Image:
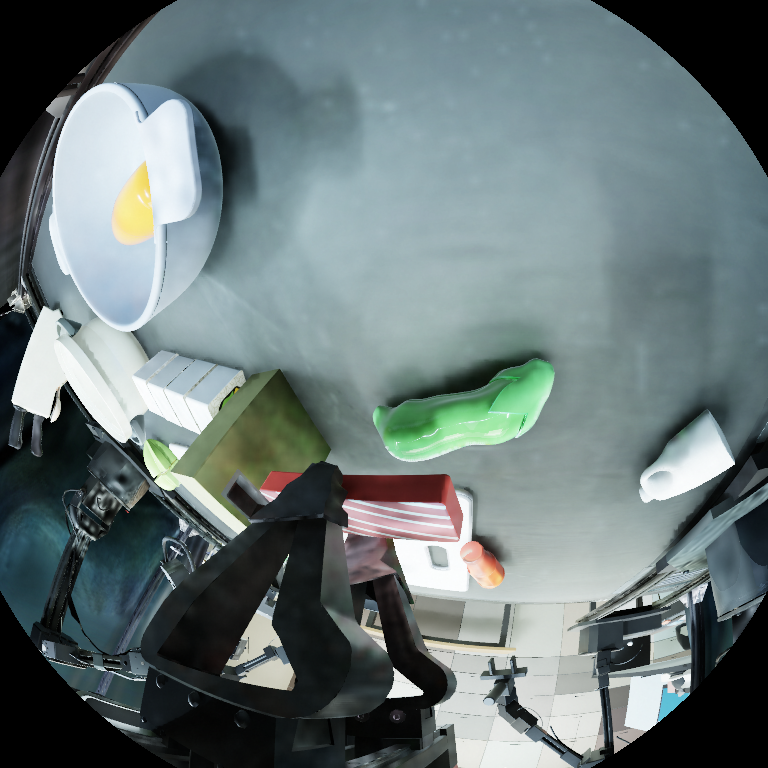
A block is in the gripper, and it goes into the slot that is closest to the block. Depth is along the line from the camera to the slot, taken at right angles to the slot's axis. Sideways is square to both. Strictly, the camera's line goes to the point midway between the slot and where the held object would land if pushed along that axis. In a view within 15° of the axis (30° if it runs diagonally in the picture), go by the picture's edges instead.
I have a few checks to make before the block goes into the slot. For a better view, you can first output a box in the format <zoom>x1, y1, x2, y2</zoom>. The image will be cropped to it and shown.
<zoom>160, 350, 540, 730</zoom>
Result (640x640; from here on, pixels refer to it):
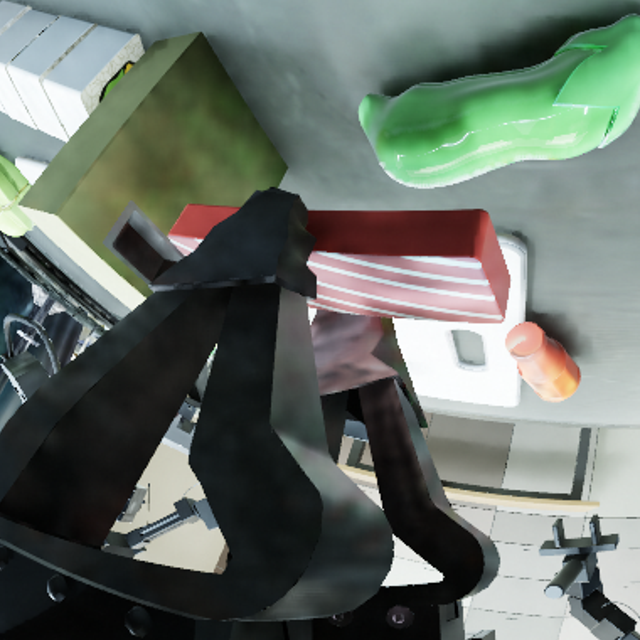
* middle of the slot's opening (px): x=152, y=256
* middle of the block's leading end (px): x=203, y=249
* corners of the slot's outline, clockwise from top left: x=134, y=209, x=188, y=264, x=170, y=298, x=111, y=245
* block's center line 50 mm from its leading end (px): x=372, y=267
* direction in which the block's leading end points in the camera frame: [-0.89, 0.13, 0.44]
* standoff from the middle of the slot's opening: 27.5 mm
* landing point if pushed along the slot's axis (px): x=140, y=237

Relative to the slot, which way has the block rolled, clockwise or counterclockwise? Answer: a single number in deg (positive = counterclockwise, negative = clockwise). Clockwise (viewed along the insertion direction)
-2

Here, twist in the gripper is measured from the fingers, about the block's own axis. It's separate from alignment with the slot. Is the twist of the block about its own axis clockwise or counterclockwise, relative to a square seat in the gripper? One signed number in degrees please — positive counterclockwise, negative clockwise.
-1

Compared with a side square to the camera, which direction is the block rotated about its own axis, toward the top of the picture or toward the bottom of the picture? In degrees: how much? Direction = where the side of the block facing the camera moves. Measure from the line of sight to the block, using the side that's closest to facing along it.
up, 31°

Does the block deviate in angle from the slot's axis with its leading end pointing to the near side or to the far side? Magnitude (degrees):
far side, 1°

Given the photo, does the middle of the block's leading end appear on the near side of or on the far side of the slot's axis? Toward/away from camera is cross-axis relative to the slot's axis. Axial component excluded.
near side

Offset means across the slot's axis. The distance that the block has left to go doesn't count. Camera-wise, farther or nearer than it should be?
Nearer
